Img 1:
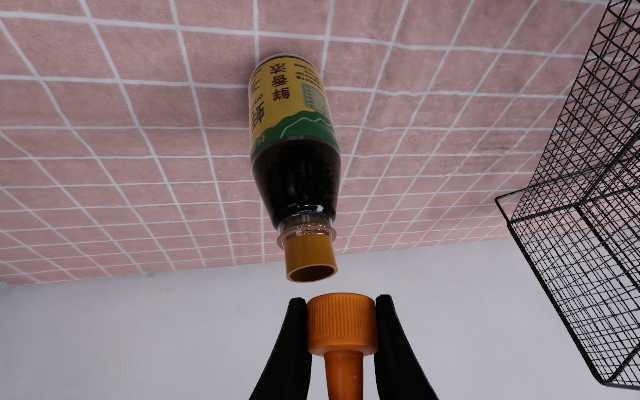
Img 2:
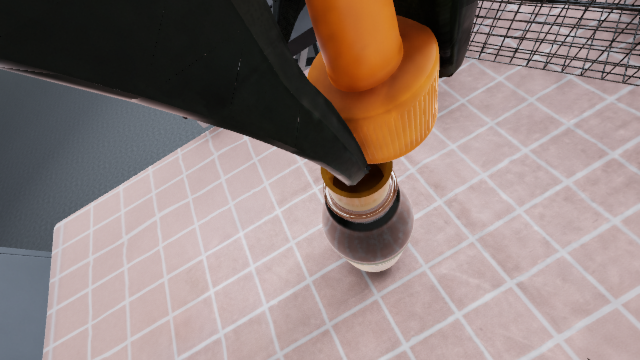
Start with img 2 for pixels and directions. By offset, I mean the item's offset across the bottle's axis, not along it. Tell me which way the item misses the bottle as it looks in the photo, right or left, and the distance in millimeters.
Right, 9 millimeters
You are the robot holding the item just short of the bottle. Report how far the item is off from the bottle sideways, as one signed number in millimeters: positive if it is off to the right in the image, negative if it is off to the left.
+9 mm
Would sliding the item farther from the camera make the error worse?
Yes
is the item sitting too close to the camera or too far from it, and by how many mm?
too far from the camera, 6 mm
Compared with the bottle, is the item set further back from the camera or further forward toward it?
Further back
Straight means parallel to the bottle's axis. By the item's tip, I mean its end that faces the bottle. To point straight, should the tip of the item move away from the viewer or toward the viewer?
toward
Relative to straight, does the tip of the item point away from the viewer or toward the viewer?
away
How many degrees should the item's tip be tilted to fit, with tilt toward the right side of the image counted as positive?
-10°
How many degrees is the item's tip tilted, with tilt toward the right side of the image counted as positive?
10°
